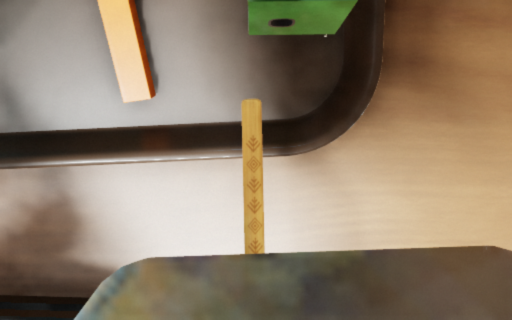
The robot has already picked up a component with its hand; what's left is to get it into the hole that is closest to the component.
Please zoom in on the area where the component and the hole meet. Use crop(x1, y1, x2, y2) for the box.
crop(150, 0, 370, 220)
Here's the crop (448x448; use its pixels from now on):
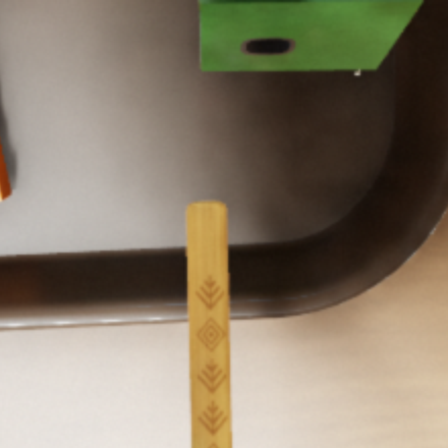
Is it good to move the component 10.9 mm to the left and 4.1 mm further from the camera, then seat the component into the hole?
Not yet. That move goes the wrong way. Move the component 10.9 mm to the right and 4.1 mm further from the camera. Then guide it straight in.
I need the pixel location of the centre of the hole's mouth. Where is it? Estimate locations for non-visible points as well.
[268, 46]
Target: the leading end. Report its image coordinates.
[206, 202]
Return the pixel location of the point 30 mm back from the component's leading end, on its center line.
[210, 379]
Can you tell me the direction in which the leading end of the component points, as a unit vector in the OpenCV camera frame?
[-0.02, -1.00, 0.00]
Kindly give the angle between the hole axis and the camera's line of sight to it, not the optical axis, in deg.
72°
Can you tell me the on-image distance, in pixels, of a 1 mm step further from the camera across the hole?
1.9
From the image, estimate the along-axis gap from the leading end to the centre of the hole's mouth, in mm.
27.4 mm
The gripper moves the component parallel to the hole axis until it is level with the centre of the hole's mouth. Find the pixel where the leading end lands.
[204, 40]
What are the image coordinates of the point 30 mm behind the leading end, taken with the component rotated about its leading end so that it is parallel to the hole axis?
[208, 379]
